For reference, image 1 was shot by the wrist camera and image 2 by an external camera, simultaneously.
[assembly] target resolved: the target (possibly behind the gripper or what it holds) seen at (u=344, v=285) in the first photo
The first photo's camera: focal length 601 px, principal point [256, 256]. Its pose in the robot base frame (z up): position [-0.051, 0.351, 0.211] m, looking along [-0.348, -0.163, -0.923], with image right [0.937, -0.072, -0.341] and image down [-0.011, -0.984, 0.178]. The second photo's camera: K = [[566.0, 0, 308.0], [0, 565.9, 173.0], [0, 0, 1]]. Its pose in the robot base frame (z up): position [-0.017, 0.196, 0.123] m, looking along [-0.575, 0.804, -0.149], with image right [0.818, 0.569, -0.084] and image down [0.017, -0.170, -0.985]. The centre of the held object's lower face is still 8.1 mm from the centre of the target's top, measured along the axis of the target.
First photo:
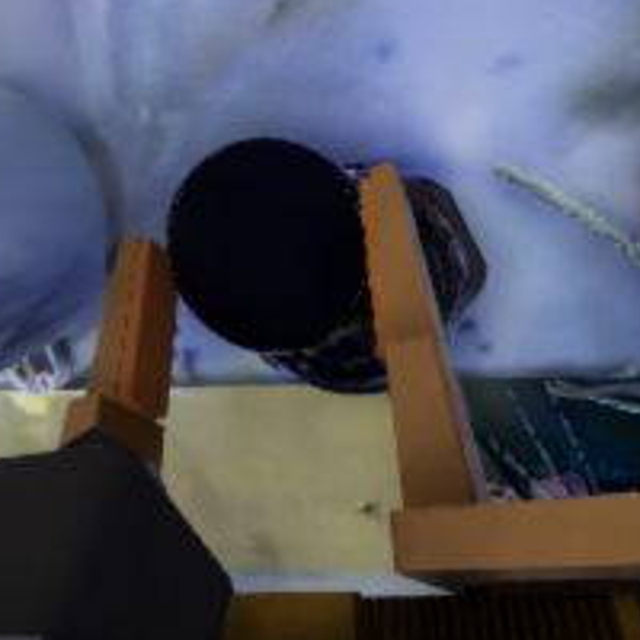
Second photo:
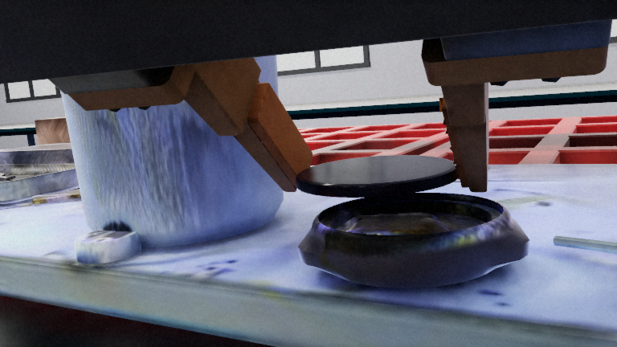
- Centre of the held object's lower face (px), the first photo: [267, 247]
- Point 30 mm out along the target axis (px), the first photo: [307, 326]
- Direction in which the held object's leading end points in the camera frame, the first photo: [0.33, -0.20, 0.92]
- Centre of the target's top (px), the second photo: [408, 218]
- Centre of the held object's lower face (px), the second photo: [376, 178]
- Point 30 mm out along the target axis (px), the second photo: [401, 98]
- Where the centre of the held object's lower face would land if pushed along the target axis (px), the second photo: [378, 207]
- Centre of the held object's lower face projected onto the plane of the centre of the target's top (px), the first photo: [279, 241]
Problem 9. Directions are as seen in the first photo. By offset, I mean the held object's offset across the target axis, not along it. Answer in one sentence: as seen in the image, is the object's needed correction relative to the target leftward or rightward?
Its needed correction is rightward.
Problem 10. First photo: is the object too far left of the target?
yes
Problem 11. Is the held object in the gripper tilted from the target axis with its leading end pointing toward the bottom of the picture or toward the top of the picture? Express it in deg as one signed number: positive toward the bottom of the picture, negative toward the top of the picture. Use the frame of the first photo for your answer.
-1
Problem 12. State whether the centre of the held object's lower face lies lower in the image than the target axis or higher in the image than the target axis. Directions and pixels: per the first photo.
Higher
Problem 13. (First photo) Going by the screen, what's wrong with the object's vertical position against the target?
It's high
